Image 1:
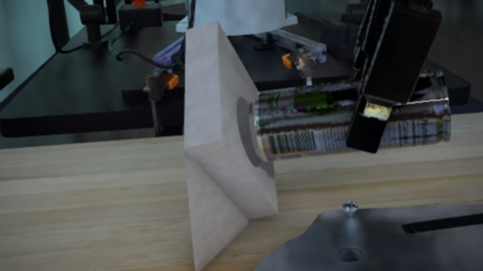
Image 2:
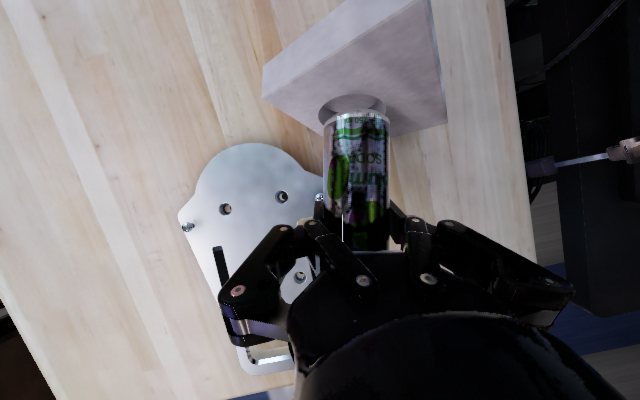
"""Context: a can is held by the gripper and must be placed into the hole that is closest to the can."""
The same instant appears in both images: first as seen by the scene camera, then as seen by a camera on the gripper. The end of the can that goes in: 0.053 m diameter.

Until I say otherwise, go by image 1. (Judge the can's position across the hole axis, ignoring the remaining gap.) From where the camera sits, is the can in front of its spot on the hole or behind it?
behind
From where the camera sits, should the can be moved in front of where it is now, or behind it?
in front
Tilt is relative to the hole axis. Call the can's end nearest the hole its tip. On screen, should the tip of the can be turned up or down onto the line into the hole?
down
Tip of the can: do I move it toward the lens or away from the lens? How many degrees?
Away from the lens, 2°
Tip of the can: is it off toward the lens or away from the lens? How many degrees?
Toward the lens, 2°
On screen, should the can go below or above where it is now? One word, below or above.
below
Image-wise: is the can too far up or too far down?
Too far up
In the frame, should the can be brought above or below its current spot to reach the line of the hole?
Below
